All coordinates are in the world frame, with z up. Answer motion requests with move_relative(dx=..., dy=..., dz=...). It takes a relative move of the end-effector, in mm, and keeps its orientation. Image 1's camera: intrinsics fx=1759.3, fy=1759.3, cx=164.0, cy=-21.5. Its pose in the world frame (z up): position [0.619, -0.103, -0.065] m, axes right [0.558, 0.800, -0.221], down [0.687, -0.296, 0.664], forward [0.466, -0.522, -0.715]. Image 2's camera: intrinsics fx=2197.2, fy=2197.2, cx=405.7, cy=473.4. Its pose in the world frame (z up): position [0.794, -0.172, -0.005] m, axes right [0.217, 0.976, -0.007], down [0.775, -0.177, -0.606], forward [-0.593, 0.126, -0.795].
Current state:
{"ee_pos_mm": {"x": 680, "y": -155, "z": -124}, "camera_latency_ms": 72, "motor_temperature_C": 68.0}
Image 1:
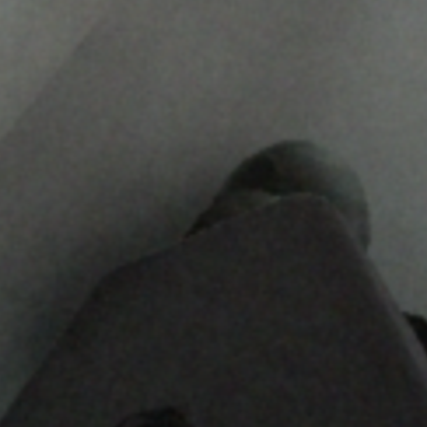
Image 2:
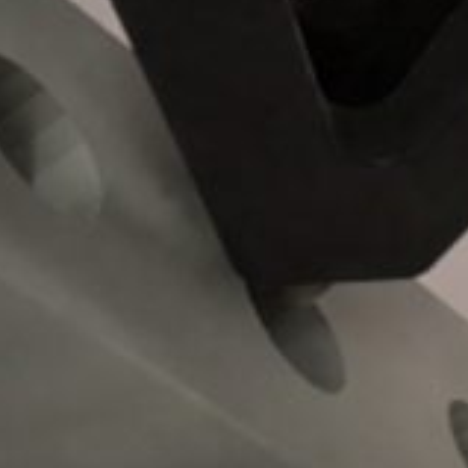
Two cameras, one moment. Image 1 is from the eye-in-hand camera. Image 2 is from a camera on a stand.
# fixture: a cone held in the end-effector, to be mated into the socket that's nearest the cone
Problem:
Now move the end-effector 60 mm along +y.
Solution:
move_relative(dx=0, dy=60, dz=0)
